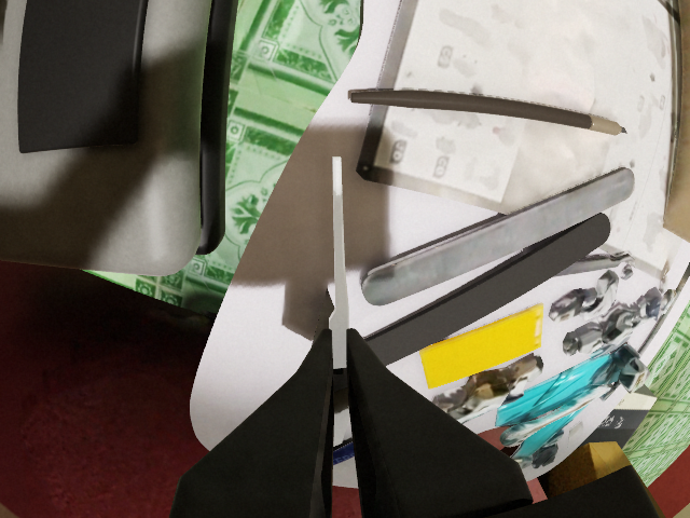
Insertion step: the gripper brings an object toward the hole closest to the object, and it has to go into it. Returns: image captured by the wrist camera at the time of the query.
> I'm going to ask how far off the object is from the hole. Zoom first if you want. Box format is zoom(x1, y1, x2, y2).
zoom(290, 310, 400, 420)
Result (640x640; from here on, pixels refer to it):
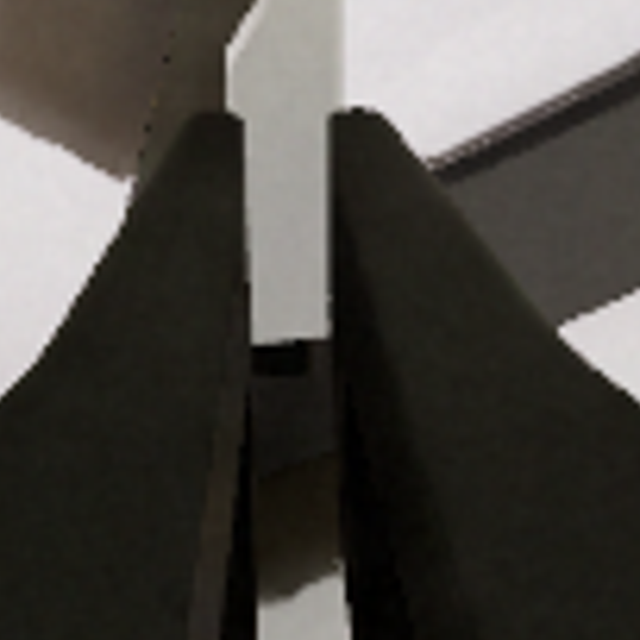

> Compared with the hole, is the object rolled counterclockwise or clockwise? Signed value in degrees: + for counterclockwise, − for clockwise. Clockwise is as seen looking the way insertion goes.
4

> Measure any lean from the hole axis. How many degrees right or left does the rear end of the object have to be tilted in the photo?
11° right.

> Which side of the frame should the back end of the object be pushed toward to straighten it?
Right

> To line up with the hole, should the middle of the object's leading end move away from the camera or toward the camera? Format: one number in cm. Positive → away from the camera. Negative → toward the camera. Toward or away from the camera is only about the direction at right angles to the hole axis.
0.03

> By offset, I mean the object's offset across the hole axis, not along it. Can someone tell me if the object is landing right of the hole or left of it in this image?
It's landing right of it.

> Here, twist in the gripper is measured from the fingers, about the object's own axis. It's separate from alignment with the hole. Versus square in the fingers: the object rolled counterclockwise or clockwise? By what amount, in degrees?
5 degrees counterclockwise

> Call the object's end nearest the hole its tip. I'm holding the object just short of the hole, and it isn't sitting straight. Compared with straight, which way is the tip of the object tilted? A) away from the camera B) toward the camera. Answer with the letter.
A

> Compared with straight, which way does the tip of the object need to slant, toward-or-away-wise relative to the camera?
Toward the camera
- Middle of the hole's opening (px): [252, 355]
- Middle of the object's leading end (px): [290, 334]
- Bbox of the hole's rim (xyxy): [189, 332, 313, 377]
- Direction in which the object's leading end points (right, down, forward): [0.02, 0.89, 0.45]
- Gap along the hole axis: 0.26 cm
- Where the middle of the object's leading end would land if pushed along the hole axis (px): [283, 366]
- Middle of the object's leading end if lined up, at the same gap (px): [259, 324]
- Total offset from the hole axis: 0.20 cm
